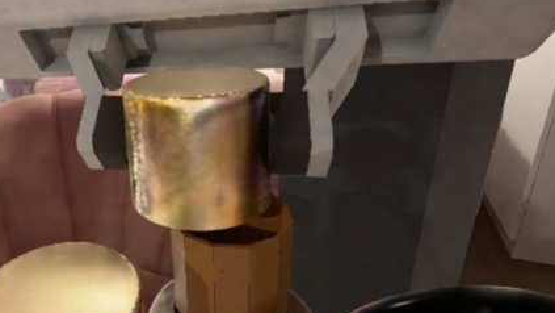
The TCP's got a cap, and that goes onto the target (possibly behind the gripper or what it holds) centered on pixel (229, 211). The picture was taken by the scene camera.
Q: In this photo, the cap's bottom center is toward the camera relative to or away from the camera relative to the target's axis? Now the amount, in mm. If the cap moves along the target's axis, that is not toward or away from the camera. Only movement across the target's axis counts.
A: 2.8 mm away
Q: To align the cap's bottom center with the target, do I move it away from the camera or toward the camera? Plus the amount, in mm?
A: 2.8 mm toward
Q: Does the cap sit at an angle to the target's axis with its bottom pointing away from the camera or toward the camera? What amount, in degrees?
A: 3° toward
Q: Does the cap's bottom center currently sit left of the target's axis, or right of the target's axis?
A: Left
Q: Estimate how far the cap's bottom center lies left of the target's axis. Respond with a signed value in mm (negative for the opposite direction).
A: +8.5
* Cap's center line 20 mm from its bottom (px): [196, 130]
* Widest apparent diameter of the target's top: 123 px
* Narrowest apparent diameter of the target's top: 65 px
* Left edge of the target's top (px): [169, 209]
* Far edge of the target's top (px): [227, 182]
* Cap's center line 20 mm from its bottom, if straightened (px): [197, 131]
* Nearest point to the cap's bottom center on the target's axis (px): [229, 200]
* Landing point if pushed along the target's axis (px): [199, 205]
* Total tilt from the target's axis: 3°
